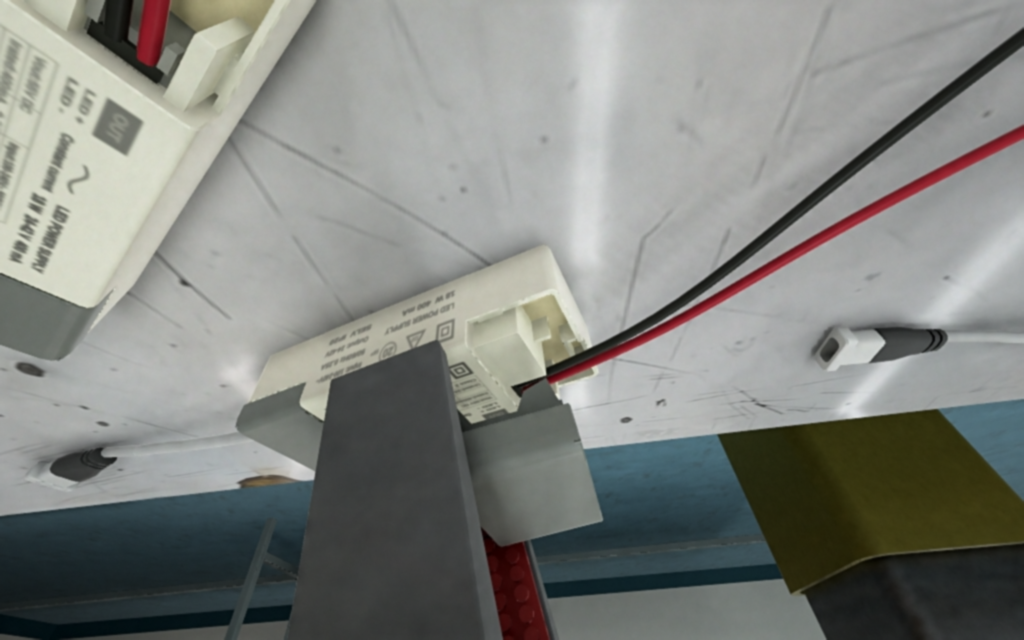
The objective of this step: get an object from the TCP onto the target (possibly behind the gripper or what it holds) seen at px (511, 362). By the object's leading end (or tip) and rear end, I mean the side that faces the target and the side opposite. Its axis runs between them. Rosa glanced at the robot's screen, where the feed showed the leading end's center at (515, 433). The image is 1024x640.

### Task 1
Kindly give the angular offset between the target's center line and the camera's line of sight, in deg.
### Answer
51°
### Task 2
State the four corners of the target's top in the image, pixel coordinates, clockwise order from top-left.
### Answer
(471, 348), (517, 331), (547, 375), (506, 388)
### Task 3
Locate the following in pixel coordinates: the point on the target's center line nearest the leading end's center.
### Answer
(516, 431)
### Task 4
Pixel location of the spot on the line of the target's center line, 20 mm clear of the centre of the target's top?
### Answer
(516, 430)
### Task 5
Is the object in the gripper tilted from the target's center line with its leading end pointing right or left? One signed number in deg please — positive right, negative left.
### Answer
-5
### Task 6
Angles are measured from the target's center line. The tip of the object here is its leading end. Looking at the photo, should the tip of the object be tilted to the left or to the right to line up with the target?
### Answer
To the right.
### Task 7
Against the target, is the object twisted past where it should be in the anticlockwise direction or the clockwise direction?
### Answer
clockwise
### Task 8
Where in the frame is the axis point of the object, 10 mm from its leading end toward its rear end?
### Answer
(522, 474)
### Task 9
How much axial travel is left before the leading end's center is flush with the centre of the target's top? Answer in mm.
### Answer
20.4 mm
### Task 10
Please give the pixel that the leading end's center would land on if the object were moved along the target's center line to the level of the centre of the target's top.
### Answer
(510, 363)
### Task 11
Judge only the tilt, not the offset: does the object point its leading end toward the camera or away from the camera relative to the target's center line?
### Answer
Away
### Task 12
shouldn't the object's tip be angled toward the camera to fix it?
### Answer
yes
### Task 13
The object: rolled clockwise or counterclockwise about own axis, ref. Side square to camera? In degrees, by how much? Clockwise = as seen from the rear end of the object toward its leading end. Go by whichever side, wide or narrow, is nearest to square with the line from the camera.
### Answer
Counterclockwise, 9°
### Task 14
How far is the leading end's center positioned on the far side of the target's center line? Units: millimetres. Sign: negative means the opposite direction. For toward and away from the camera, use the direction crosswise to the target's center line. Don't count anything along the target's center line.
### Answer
0.6
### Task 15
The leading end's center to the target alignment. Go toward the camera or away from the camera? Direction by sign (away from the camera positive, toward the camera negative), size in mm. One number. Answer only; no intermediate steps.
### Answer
-0.6
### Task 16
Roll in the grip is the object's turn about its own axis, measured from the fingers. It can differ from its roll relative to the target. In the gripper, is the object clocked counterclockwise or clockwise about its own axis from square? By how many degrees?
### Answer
0°
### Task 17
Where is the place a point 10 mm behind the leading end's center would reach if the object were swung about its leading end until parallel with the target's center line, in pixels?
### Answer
(518, 475)
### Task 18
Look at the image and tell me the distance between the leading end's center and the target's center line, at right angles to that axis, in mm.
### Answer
0.6 mm
